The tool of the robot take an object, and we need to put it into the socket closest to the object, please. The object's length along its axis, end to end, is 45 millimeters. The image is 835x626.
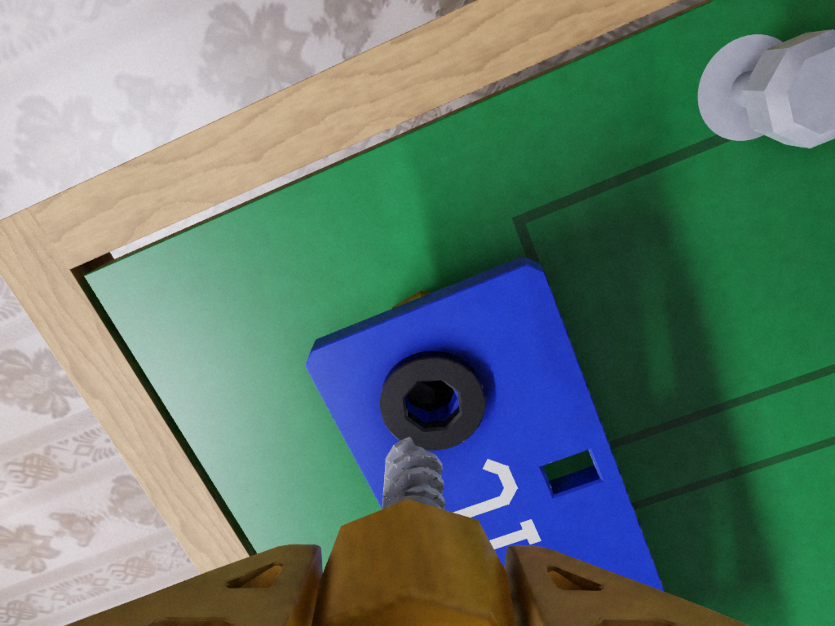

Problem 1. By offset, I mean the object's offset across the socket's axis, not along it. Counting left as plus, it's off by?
4 mm

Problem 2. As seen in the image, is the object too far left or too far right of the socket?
Too far left

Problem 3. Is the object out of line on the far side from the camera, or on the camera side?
On the camera side, 5 mm.
